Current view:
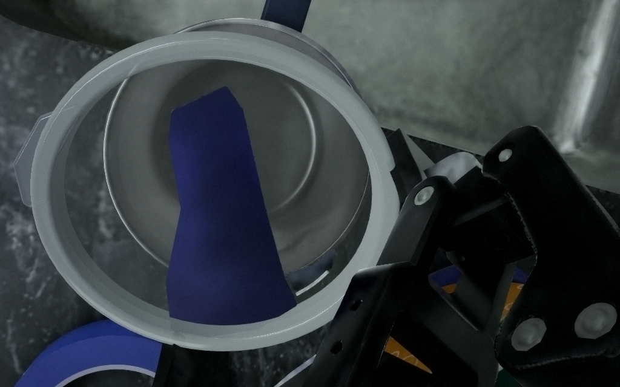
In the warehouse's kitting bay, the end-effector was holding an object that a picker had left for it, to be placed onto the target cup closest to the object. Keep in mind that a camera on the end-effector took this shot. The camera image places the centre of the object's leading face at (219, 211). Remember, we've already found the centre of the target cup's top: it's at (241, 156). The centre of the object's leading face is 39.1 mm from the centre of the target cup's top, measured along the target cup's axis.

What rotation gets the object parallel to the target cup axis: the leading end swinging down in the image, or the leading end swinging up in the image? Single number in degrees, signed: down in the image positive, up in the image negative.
23
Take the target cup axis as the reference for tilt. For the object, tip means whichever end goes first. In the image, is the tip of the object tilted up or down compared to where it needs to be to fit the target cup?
up
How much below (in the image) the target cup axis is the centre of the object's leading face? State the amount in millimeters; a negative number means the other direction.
11.8
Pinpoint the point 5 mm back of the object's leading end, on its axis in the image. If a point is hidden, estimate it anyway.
(218, 221)
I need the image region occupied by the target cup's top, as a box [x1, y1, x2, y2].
[101, 16, 375, 289]
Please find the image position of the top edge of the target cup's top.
(239, 16)
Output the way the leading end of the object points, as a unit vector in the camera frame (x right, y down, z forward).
[-0.04, -0.50, 0.87]
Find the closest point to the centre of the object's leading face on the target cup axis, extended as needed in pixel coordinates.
(243, 166)
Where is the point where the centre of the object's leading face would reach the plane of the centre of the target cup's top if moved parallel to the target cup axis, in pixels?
(222, 192)
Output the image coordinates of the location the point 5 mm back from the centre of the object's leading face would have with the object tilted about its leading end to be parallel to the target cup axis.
(219, 214)
